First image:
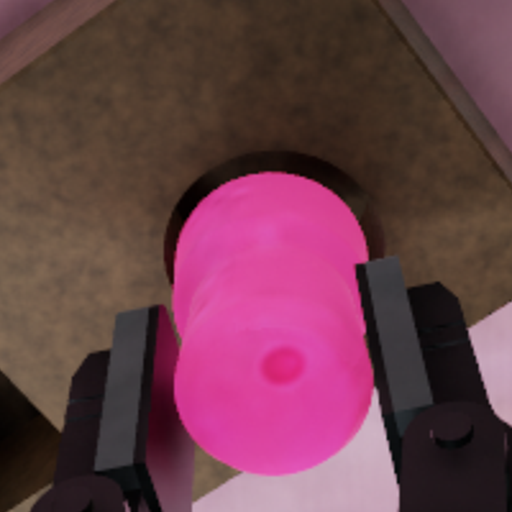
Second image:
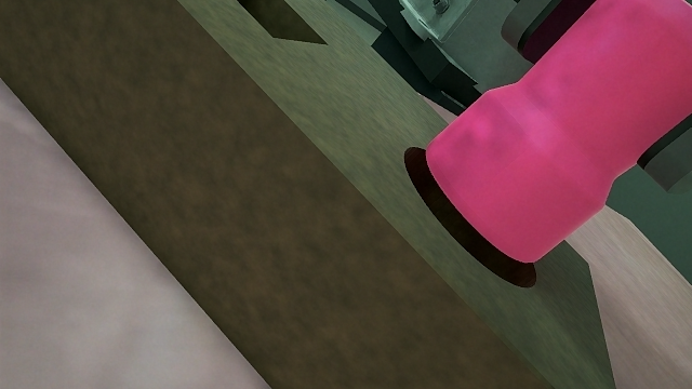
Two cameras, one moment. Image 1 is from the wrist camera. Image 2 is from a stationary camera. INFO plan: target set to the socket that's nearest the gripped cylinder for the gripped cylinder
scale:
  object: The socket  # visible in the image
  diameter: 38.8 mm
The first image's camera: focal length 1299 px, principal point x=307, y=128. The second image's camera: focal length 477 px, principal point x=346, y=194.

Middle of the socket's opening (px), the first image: x=274, y=252
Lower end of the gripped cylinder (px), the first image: x=271, y=257
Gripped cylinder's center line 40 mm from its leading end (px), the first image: x=273, y=374
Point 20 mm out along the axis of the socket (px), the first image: x=277, y=309
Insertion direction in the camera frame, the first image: [-0.04, -0.37, 0.93]
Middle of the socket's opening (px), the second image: x=471, y=212
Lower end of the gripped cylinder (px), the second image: x=475, y=205
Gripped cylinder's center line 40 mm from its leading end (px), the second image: x=642, y=63
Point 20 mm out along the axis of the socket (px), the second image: x=545, y=147
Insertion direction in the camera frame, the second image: [-0.62, 0.65, 0.43]
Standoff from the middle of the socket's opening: 1.7 mm
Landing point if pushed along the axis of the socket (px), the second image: x=469, y=210
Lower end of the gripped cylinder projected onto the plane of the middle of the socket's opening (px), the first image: x=271, y=252

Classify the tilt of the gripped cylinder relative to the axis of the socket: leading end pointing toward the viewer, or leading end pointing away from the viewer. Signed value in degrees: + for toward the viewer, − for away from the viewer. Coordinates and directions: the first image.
-3

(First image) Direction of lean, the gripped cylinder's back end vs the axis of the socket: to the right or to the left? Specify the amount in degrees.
Left, 1°
